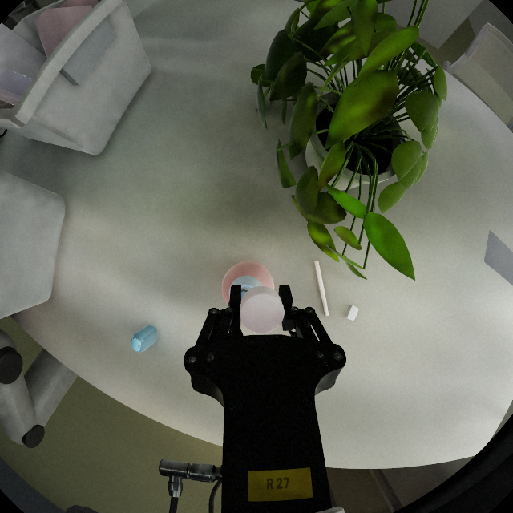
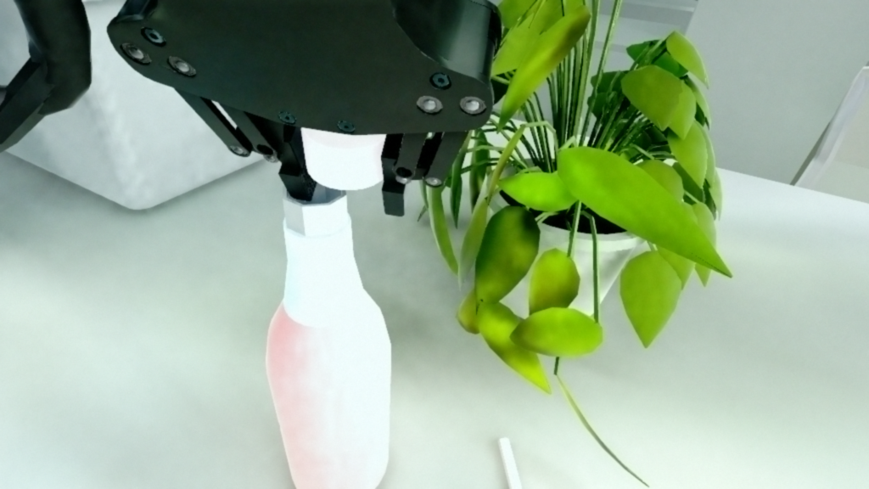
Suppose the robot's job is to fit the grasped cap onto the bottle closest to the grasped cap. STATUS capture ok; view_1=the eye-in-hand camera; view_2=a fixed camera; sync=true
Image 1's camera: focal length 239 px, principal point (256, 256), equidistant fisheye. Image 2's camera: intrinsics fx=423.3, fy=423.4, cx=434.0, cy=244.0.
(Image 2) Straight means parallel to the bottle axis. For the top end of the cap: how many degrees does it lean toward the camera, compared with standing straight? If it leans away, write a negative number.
+11°
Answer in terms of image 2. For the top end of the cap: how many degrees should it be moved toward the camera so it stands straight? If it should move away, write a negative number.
-11°
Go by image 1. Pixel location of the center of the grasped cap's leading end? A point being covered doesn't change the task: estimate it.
(260, 305)
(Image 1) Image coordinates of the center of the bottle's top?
(243, 304)
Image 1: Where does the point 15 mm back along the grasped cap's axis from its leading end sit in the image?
(262, 313)
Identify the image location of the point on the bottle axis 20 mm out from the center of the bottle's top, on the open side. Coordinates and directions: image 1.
(242, 310)
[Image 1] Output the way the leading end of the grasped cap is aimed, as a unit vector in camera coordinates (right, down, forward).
[-0.04, -0.18, 0.98]
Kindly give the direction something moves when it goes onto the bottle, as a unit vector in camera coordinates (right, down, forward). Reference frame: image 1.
[0.00, 0.00, 1.00]
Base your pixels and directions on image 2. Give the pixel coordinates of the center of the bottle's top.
(314, 190)
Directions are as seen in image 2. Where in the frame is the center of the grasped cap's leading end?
(348, 164)
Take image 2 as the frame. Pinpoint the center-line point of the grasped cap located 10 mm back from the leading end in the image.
(347, 140)
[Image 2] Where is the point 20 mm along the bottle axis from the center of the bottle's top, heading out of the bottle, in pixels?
(309, 140)
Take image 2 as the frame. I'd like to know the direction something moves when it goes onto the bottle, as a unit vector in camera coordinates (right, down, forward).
[-0.08, 0.81, 0.58]
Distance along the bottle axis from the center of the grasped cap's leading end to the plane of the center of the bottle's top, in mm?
11.6 mm
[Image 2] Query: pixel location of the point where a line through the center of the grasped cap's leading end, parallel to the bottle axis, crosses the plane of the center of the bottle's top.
(350, 192)
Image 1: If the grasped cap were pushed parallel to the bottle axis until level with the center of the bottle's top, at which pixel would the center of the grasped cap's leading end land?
(260, 302)
